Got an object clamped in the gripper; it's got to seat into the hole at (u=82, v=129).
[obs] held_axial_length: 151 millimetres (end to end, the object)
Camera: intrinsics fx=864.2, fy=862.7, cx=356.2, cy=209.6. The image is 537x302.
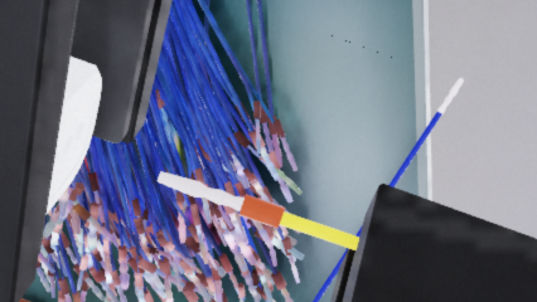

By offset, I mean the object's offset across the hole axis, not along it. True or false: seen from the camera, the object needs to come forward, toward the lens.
False

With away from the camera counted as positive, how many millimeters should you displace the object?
3 mm

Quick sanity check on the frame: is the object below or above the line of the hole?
Below
